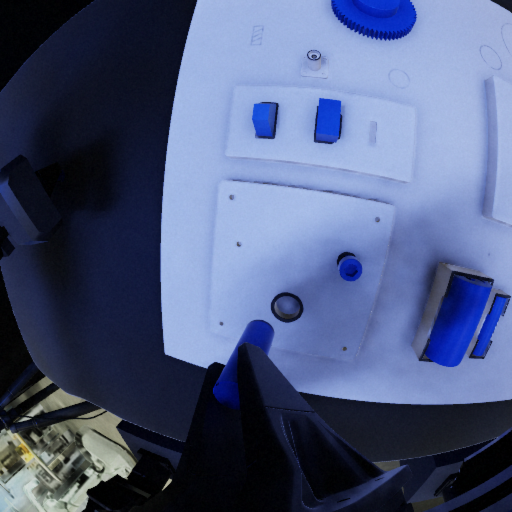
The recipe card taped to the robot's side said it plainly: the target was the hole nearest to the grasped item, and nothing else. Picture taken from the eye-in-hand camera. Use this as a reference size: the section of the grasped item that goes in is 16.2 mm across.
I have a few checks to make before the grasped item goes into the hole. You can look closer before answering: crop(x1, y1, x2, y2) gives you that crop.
crop(190, 240, 380, 430)
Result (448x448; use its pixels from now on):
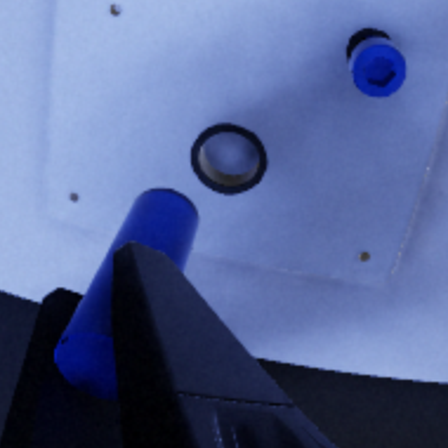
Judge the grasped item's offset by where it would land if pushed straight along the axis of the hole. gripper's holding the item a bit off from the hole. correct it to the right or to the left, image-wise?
to the right
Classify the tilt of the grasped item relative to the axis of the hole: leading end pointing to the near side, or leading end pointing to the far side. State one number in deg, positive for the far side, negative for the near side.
-1
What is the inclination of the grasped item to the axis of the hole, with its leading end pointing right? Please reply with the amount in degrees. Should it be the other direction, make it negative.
-1
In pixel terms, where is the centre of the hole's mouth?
(228, 160)
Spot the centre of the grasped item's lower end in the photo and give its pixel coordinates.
(165, 216)
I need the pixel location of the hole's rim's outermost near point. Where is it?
(239, 134)
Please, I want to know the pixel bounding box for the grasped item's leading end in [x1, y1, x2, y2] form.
[131, 186, 199, 245]
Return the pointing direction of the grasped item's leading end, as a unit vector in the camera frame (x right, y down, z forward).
[0.23, -0.25, 0.94]
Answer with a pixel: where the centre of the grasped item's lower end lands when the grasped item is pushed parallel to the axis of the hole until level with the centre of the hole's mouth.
(192, 155)
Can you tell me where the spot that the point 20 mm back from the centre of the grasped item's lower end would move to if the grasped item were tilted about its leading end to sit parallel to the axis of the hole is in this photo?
(142, 265)
